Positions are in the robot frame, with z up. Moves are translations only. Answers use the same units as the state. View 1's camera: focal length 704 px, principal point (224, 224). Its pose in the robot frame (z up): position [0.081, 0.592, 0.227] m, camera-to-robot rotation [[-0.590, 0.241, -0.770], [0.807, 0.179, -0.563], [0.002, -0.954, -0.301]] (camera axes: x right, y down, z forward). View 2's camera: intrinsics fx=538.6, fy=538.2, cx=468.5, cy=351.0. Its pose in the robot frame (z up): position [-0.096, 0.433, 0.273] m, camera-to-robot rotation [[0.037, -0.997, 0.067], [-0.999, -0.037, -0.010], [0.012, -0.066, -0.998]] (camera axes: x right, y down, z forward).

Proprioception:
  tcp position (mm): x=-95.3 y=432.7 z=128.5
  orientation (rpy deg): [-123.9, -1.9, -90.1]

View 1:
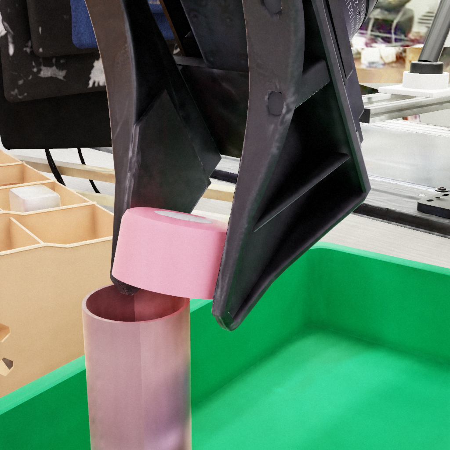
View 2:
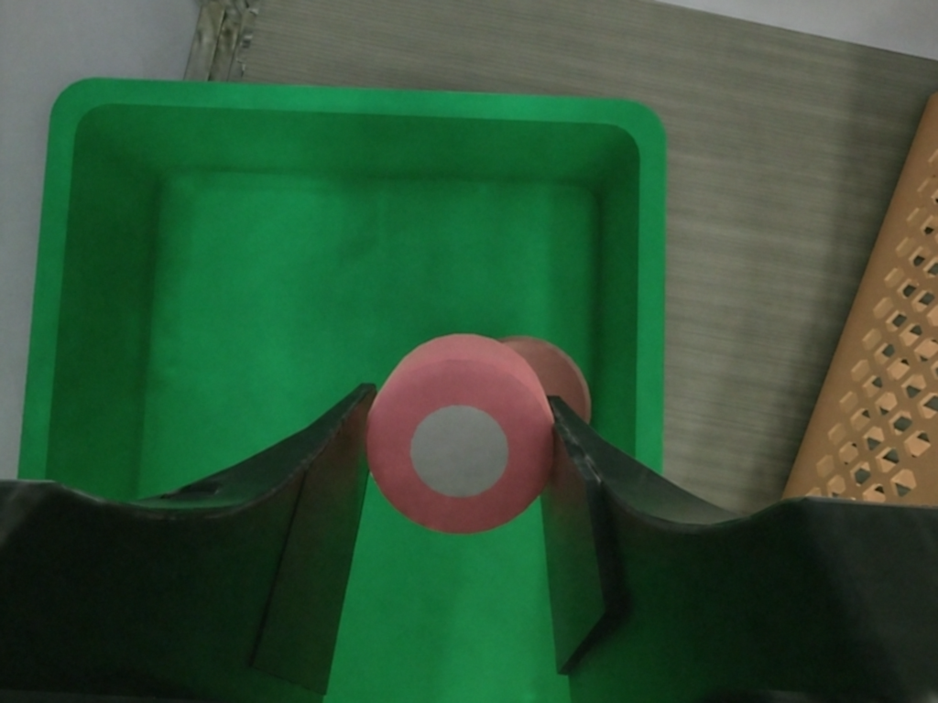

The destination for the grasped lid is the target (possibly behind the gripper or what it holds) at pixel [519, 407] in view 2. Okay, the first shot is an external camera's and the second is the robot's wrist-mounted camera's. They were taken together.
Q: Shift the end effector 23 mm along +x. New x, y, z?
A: x=-72.3 y=432.7 z=128.5
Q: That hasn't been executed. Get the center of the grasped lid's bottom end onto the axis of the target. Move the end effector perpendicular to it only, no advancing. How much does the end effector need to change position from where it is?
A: x=2.4 y=-15.9 z=0.0
